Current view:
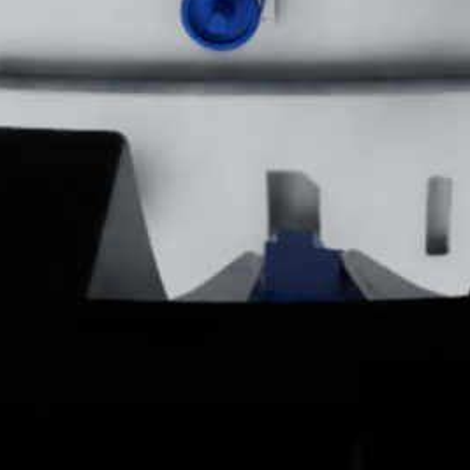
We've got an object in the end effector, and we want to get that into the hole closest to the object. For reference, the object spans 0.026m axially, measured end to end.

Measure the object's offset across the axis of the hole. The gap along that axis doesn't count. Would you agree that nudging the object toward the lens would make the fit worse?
Yes
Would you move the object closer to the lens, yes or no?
No
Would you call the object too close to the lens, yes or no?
Yes
